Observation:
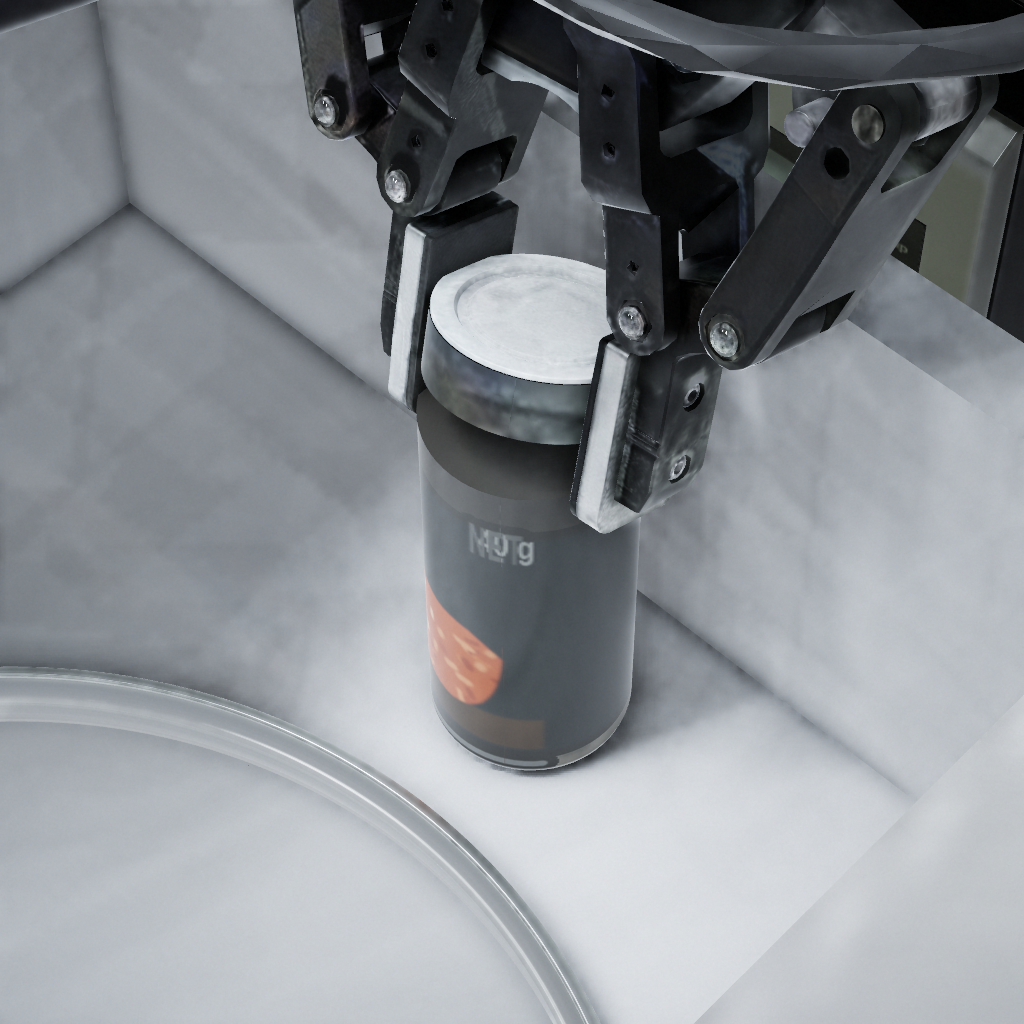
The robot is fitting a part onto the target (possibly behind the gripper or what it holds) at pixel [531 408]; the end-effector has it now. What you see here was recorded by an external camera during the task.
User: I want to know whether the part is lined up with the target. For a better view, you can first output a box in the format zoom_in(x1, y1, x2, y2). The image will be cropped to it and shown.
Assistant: zoom_in(260, 220, 730, 690)
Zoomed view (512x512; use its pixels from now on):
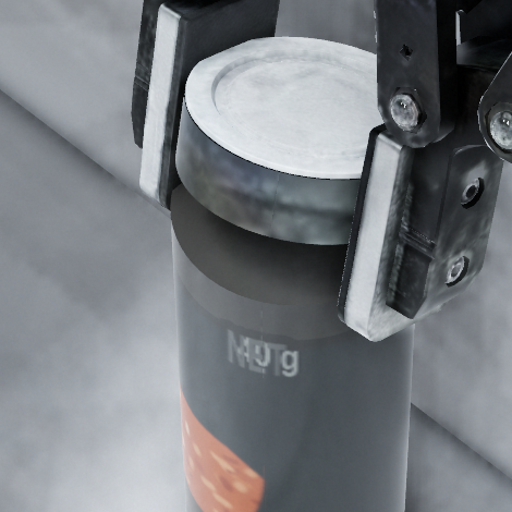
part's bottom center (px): (302, 172)
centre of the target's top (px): (295, 205)
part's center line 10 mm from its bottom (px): (311, 118)
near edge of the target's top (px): (295, 306)
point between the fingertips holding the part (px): (291, 259)
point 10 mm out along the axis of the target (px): (295, 165)
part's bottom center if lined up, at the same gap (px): (295, 171)
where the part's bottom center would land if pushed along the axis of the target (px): (302, 206)

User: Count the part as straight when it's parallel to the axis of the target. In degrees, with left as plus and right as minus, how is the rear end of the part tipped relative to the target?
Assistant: -8°

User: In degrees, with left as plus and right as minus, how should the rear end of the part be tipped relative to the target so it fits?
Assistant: +8°

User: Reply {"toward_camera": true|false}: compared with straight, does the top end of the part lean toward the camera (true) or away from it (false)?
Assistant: {"toward_camera": false}

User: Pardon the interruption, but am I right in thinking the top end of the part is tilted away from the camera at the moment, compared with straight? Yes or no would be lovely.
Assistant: Yes

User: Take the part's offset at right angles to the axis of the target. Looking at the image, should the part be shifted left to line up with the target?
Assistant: Yes

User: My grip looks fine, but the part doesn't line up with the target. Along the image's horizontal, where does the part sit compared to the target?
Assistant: To the right of it.

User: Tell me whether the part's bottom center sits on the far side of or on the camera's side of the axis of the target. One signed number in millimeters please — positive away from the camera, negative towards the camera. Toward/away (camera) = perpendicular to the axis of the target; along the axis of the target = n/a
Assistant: -0.2

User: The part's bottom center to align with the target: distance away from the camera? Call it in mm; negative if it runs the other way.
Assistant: 0.2
